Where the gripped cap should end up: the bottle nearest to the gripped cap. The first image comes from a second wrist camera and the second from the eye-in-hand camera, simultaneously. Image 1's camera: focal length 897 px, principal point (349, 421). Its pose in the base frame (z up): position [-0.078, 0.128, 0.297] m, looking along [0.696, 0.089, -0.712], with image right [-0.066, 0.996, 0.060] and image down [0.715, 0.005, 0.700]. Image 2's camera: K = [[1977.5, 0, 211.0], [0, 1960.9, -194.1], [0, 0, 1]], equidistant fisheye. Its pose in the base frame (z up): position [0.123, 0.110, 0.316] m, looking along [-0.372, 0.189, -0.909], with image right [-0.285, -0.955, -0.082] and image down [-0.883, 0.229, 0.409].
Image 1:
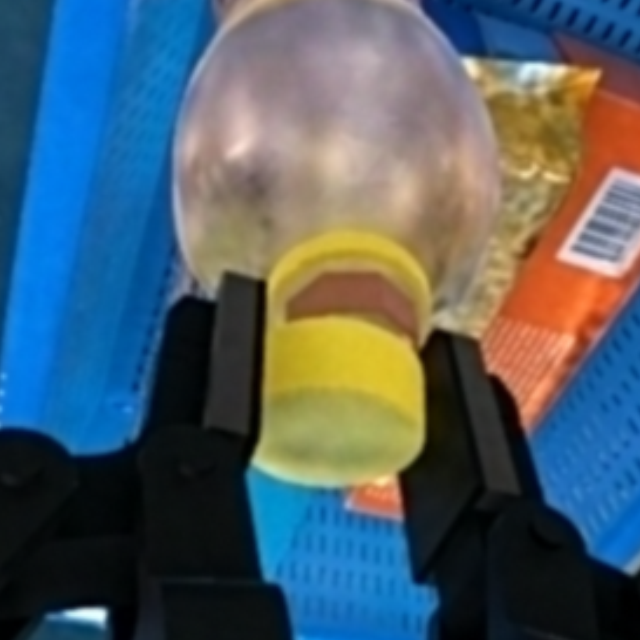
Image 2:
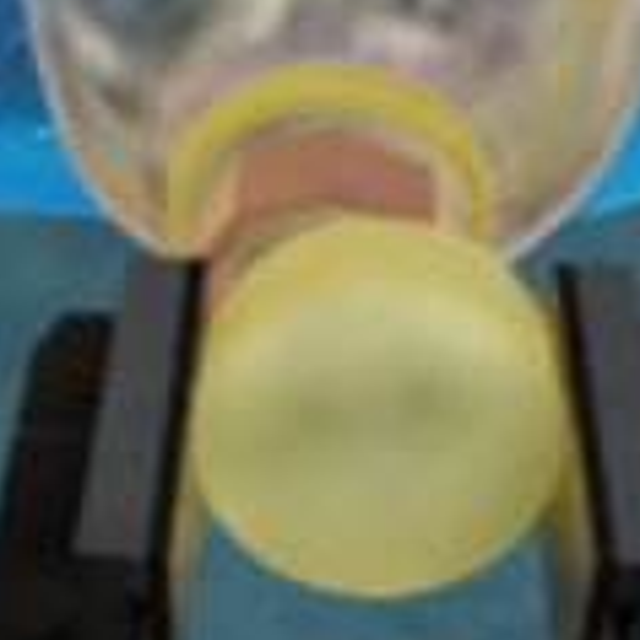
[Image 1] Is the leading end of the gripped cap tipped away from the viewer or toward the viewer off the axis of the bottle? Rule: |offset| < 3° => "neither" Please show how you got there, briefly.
Leading end at (331, 371)
10 mm back along its center line: (329, 423)
If it were straight, that would be at (334, 414)
The difference has a component of 10.2 px away from the viewer
At about 4.65 px/mm, that's 10.2 / 4.65 = 2.2 mm
Its rear end leans asin(2.2 / 10) = 13° that way, so its leading end points toward the viewer
Answer: toward

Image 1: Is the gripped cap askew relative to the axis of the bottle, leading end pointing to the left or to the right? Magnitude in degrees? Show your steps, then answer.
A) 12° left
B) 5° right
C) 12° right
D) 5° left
Leading end at (331, 371)
10 mm back along its center line: (329, 423)
If it were straight, that would be at (334, 414)
The difference has a component of 6.1 px to the left
At about 6.49 px/mm, that's 6.1 / 6.49 = 0.9 mm
Its rear end leans asin(0.9 / 10) = 5° that way, so its leading end points to the right
Answer: B

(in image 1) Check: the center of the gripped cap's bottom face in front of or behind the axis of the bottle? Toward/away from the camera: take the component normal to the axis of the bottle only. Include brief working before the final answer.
Image 1: leading end at (331, 371), bottle at (352, 360)
Image 2: leading end at (378, 370), bottle at (325, 301)
Let g be the gap along the axis, d the offset away from image 1's camera, and s the offset to the right in image 1
s ≈ -3.6 mm
In image 1 it looks 1.5 mm out along the axis: 0.65 g + 0.76 d + 0.01 s = 1.5
In image 2 it looks 5.7 mm out along the axis: 0.62 g - 0.71 d + 0.32 s = 5.7
Solving: g = 6.8 mm, d = -3.8 mm
Answer: in front
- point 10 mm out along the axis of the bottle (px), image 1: (355, 400)
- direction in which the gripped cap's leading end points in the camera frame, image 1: [0.02, -0.84, 0.54]
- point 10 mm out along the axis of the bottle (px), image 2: (320, 376)
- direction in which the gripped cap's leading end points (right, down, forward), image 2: [0.08, -0.18, 0.98]
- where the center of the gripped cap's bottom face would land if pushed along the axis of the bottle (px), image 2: (379, 321)
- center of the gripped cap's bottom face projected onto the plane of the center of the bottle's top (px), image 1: (329, 344)

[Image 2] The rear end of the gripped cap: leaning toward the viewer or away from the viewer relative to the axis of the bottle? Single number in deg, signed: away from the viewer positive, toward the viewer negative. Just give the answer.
-14

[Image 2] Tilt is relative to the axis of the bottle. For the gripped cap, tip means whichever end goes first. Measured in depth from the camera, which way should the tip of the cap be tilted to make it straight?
Toward the camera

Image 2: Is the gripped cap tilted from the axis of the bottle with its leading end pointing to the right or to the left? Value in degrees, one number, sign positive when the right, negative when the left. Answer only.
0

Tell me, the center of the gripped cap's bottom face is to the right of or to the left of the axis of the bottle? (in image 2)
right
